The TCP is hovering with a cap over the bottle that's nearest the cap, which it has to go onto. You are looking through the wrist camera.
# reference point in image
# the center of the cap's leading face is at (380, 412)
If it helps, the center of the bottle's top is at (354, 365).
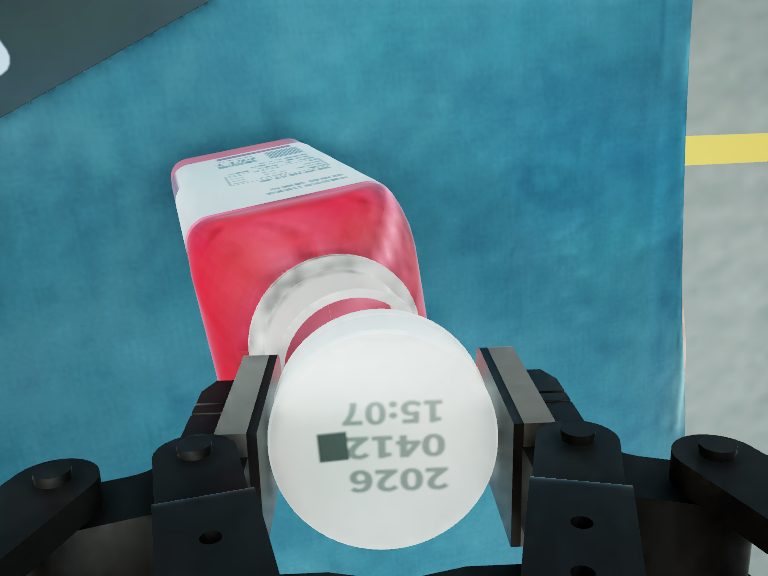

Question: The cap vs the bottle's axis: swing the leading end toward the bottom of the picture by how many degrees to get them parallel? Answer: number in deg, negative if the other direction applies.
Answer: -6
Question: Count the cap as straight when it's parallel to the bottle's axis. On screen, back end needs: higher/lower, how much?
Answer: Lower, 6°
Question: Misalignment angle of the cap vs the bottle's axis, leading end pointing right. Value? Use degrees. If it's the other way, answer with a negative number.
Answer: 14
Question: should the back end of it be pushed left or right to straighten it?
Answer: right
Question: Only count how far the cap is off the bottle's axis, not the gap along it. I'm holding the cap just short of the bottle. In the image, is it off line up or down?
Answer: down
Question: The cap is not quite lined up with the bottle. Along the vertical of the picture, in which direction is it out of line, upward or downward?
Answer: Downward
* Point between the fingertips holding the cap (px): (380, 407)
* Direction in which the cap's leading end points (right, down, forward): [-0.03, -0.17, 0.98]
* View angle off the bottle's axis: 25°
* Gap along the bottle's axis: 18.9 mm
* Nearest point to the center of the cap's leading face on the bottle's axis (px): (378, 401)
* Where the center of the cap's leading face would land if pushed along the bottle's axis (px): (356, 375)
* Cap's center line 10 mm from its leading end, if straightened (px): (395, 435)
